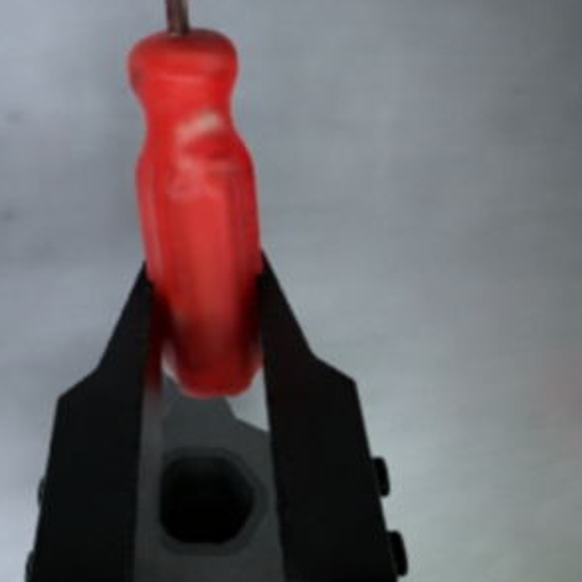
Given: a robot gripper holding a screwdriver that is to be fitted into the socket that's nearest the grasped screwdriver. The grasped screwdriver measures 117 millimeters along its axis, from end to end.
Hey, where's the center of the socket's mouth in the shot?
(202, 496)
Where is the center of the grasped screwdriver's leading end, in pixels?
(216, 374)
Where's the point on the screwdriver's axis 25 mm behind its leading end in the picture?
(204, 263)
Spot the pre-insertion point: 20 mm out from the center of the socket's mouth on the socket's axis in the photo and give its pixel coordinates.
(205, 420)
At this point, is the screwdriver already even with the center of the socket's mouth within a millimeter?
No
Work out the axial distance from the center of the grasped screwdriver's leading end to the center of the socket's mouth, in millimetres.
31 mm
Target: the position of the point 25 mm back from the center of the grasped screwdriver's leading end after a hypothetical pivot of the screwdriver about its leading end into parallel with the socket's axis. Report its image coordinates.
(222, 263)
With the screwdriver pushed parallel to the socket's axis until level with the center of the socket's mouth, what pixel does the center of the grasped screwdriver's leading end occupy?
(210, 494)
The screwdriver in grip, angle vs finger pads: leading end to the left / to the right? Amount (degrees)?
0°
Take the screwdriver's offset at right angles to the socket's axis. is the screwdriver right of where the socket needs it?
yes
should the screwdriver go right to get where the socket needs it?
no
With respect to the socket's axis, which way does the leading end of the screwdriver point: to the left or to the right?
Right
